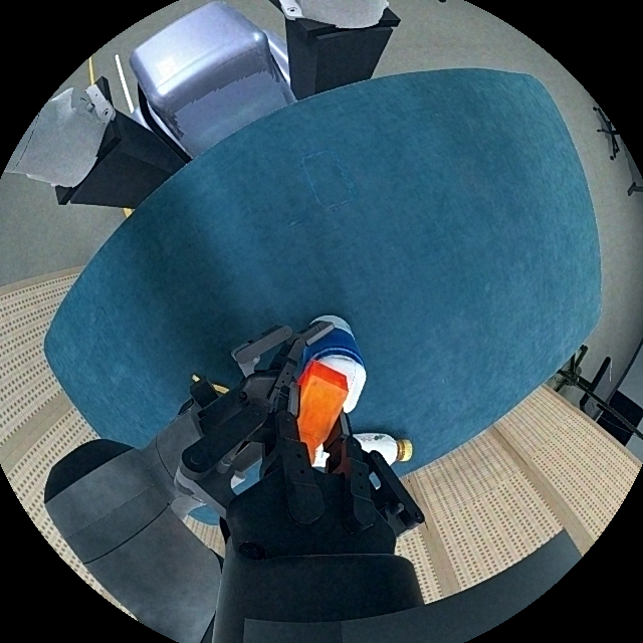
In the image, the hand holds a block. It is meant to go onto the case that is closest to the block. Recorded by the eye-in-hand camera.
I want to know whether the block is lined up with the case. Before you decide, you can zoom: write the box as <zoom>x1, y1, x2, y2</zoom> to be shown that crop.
<zoom>190, 320, 390, 520</zoom>
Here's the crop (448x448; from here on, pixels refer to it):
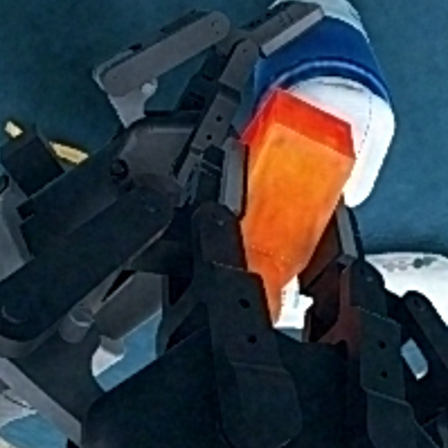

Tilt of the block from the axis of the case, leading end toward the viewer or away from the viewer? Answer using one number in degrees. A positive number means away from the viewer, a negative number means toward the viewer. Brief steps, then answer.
If it were straight, the block would be seen about 35° from end-on
It's seen about 40° from end-on
Its rear end leans 40 - 35 = 5° away from the viewer, so its leading end points toward the viewer
So: -5

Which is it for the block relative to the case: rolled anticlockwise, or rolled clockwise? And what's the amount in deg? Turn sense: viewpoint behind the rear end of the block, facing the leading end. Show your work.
Across its leading end, its midline runs from (233, 148) to (304, 181)
Matched to the case, that would run from (229, 157) to (309, 172)
So it's rolled about 17° clockwise
So: Clockwise, 17°

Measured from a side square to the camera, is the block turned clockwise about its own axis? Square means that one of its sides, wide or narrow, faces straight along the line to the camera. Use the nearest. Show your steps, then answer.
Across its leading end, its midline runs from (233, 148) to (304, 181)
Square to the camera, that would run from (228, 163) to (310, 167)
So it's rolled about 28° clockwise
So: Yes

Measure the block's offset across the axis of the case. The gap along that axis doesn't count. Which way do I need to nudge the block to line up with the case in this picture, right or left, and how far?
Right, 23.3 mm

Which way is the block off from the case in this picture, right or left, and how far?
Left, 23.3 mm

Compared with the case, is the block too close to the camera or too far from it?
Too close

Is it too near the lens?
Yes

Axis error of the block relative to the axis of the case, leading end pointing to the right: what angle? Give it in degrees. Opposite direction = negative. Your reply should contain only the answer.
+4

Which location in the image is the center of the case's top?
(332, 163)

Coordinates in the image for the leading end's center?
(269, 165)

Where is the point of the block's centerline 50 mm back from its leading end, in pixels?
(264, 274)

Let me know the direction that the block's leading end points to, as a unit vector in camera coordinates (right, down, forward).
[-0.01, -0.39, 0.92]

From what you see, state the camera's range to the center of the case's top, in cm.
21.3 cm

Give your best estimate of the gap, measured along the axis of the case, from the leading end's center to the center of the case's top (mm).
10.7 mm

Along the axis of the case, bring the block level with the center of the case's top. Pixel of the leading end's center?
(268, 149)

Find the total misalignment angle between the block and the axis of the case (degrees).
6°
